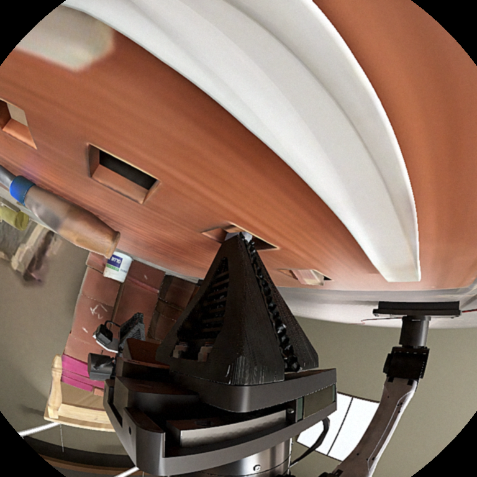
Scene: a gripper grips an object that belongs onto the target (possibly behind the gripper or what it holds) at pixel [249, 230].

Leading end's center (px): [240, 233]
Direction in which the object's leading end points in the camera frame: [0.32, -0.91, 0.25]
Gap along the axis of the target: 3.7 mm
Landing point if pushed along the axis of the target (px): [241, 228]
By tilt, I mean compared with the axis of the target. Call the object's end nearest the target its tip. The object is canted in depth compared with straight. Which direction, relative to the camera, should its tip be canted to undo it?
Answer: Away from the camera
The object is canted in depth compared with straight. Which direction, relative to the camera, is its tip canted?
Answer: Toward the camera
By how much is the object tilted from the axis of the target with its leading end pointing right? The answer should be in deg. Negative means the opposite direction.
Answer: +4
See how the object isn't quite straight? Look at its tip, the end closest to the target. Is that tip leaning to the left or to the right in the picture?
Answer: Right
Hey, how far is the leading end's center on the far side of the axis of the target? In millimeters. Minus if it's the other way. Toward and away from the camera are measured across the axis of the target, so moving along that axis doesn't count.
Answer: -0.2
